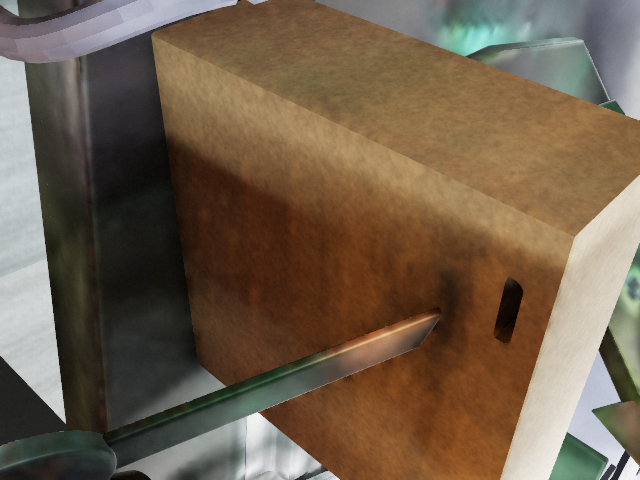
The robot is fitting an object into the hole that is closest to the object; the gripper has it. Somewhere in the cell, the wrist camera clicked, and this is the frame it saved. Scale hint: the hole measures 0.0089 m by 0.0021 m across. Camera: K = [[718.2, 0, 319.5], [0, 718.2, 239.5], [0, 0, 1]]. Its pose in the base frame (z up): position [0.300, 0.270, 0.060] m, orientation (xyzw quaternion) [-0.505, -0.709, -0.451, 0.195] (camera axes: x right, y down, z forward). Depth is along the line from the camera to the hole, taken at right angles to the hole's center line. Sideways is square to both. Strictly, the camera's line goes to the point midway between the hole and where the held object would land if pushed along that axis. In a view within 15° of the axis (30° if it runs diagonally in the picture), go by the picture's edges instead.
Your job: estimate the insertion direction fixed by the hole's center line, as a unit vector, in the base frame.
[-0.59, 0.81, 0.00]

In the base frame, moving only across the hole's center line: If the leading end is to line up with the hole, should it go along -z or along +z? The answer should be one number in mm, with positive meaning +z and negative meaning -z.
7

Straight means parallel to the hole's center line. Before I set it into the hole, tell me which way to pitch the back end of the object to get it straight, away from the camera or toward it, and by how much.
Toward the camera by 5°

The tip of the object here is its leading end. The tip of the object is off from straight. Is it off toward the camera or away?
toward

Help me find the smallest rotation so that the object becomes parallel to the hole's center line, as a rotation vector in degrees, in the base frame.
[-14, -10, 2]

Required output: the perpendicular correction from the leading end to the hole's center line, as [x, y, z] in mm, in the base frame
[-4.2, -3.0, 7.0]

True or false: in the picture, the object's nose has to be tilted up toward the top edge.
True

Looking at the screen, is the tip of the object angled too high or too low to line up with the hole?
Too low

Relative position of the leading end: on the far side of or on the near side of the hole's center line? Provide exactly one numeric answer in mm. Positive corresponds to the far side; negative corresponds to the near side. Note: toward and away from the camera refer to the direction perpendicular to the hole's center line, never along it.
8

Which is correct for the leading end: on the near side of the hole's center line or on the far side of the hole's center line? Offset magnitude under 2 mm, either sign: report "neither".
Far side

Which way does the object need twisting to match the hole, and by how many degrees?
Counterclockwise, 19°

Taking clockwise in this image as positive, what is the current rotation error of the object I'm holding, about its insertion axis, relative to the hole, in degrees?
+19°
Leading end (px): (431, 326)
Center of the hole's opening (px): (508, 312)
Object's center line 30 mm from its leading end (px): (174, 431)
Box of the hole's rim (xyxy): [493, 278, 523, 343]
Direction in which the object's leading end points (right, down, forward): [0.87, -0.28, 0.42]
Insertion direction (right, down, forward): [0.68, -0.46, 0.57]
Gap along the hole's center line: 3 mm
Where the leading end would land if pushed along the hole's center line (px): (445, 313)
